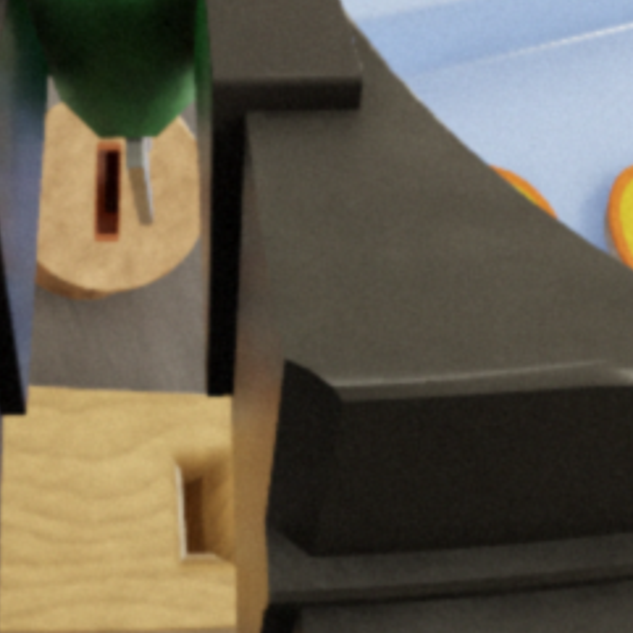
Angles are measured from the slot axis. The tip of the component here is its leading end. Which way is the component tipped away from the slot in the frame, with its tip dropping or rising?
dropping
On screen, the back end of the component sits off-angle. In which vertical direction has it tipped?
Up
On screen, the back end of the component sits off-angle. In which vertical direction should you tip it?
Down
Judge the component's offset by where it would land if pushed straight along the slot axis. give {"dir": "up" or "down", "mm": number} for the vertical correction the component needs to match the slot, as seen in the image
{"dir": "down", "mm": 4.4}
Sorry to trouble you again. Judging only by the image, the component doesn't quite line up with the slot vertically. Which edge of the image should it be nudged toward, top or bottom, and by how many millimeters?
Bottom, 4.4 mm
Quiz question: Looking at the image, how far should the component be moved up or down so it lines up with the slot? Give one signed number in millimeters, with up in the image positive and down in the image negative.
-4.4 mm
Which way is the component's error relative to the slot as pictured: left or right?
Right
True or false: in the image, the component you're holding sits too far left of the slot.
False
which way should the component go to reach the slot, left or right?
left
